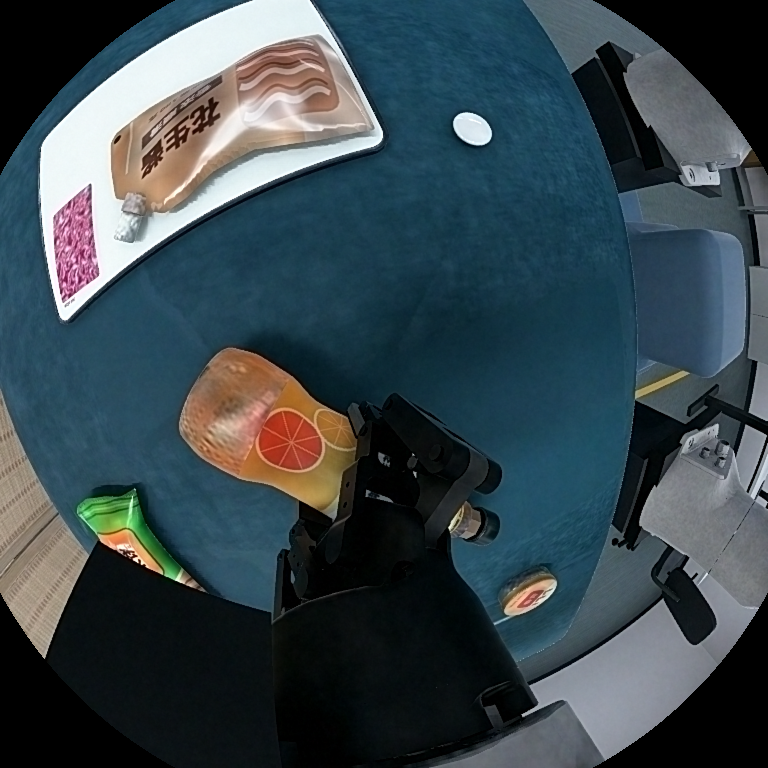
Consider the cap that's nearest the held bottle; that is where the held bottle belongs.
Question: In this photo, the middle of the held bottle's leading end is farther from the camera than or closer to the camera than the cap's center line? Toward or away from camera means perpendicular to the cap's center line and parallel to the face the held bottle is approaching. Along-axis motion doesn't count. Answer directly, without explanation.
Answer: closer
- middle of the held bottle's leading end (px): [469, 523]
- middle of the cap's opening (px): [472, 523]
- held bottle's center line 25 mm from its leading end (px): [445, 514]
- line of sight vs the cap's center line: 47°
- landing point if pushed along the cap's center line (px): [473, 525]
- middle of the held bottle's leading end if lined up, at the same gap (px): [468, 522]
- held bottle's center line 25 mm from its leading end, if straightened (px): [445, 514]
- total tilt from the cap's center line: 0°
